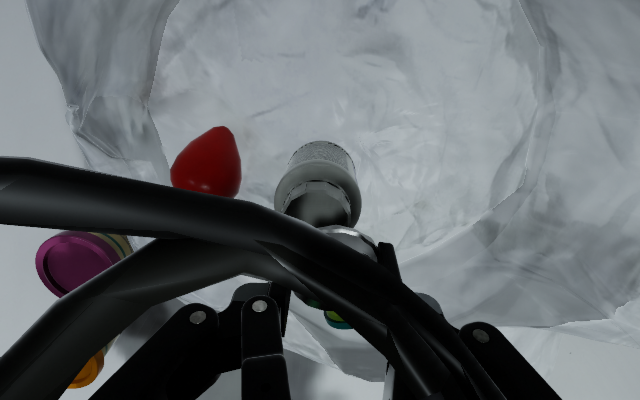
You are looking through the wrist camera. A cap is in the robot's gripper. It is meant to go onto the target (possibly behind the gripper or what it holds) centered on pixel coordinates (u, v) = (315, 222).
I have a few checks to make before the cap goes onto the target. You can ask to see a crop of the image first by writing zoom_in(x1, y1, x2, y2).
zoom_in(260, 140, 440, 320)
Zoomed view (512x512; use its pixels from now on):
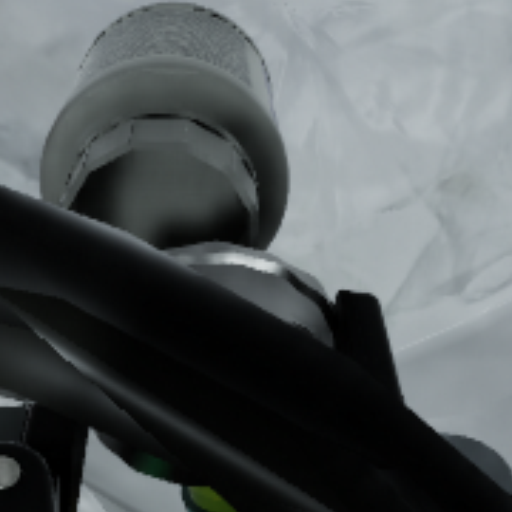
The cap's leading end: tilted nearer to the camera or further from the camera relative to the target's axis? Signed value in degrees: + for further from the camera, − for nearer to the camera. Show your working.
If it were straight, the cap would be seen about 30° from end-on
It's seen about 46° from end-on
Its back end leans 46 - 30 = 16° further from the camera, so its leading end points nearer to the camera
Answer: -16
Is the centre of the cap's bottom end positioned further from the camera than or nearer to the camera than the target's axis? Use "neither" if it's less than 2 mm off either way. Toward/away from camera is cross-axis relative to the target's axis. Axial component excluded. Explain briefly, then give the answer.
Leading end at (214, 336), target at (158, 235)
Gap along the axis ≈ 10.9 mm
Pushed straight on, it lands at (214, 303)
Its miss has a component of 65.6 px further from the camera
Scale that way ≈ 5.38 px/mm
Offset = 65.6 / 5.38 = 12.2 mm
Answer: Further
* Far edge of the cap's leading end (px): (208, 418)
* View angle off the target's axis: 25 degrees
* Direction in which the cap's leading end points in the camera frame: [0.06, -0.60, 0.80]
